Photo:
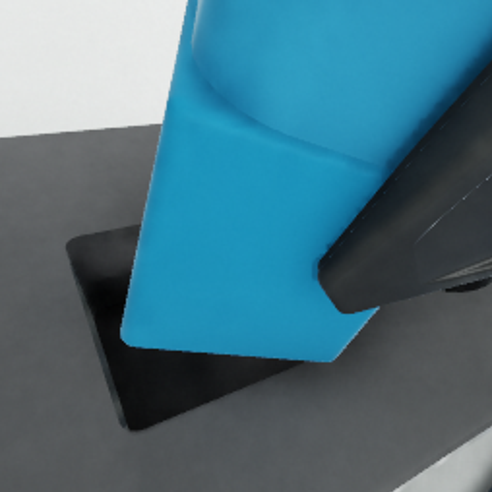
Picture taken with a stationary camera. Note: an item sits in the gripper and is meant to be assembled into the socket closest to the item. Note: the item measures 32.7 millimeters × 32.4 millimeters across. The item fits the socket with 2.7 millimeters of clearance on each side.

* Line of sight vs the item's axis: 40°
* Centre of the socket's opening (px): [212, 291]
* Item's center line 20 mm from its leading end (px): [279, 188]
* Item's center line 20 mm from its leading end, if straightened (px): [248, 183]
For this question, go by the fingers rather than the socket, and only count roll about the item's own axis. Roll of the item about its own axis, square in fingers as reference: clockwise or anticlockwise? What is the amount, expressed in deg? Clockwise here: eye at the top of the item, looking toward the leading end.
Clockwise, 15°
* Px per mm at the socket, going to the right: 6.0
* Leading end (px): [242, 271]
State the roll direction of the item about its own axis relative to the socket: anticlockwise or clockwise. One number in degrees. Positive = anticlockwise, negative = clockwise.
-23
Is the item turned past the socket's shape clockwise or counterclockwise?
clockwise
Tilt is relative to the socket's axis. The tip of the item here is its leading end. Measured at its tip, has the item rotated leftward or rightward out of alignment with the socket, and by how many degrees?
Leftward, 12°
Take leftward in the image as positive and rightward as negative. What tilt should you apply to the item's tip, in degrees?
-12°
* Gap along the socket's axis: 0.0057 m
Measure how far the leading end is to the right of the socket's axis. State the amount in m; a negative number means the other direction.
+0.0049
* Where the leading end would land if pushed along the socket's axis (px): [240, 290]
